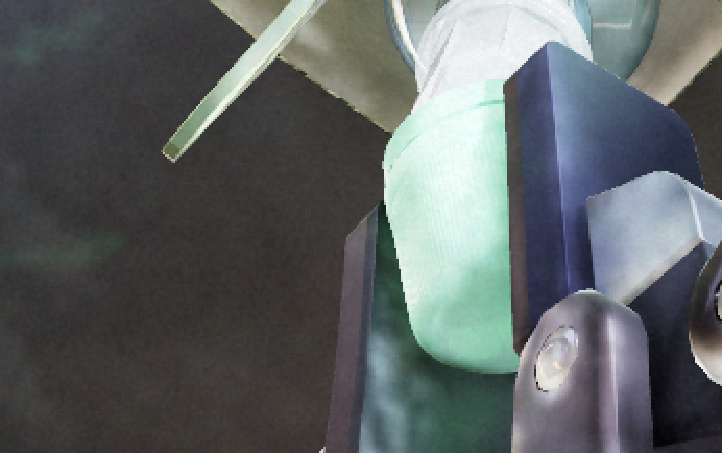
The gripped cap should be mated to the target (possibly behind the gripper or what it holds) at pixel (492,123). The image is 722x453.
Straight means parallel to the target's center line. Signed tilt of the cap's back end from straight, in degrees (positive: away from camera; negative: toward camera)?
+25°
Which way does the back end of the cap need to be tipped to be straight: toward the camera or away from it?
The back end needs to be tipped toward the camera.
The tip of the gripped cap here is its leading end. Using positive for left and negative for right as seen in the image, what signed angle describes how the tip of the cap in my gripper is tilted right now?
21°
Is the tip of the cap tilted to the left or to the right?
The tip is tilted to the left.
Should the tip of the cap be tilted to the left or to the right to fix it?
The tip should be tilted to the right.
